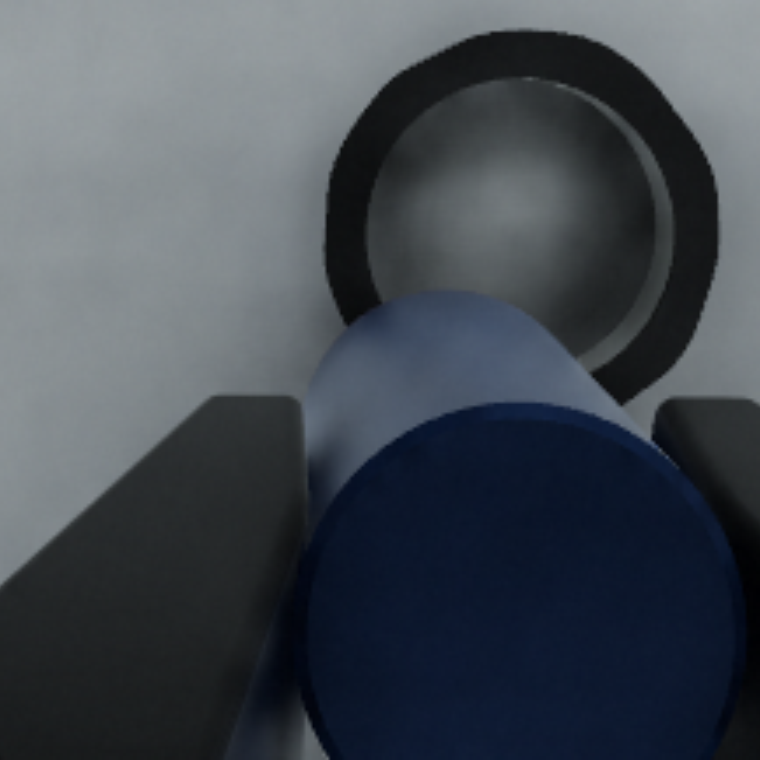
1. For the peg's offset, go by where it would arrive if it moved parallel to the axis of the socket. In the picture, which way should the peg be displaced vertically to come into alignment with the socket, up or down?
Up
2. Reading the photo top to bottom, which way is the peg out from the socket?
Toward the bottom
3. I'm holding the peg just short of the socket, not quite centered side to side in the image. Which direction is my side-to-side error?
Leftward.
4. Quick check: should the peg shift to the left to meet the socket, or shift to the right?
It should shift to the right.
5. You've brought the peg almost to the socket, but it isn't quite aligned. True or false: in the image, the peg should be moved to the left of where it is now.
False
